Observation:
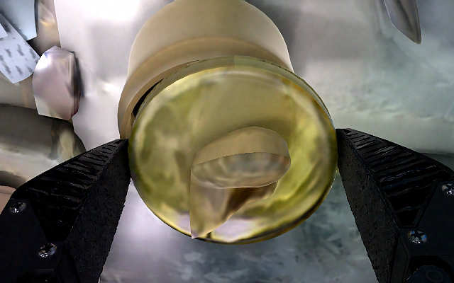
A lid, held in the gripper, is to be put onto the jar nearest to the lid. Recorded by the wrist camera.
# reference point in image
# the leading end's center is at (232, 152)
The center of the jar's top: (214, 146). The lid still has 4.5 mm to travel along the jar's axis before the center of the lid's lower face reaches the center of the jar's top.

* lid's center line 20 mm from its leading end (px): (232, 179)
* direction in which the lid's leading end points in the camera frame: [0.01, -0.49, 0.87]
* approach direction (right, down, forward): [-0.05, -0.55, 0.83]
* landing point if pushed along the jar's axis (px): (232, 146)

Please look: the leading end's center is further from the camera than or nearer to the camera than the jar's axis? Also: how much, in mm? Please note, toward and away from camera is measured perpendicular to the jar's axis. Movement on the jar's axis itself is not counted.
1.1 mm further

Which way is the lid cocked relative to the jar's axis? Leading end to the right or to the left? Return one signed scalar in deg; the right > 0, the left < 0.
3

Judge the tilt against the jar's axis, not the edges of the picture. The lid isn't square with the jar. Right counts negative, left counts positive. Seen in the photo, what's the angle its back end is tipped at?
3°

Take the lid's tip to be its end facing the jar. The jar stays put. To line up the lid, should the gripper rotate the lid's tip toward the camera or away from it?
Rotate the tip 4° toward the camera.

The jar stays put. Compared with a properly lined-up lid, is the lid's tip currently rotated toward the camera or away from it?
The tip is rotated 4° away from the camera.
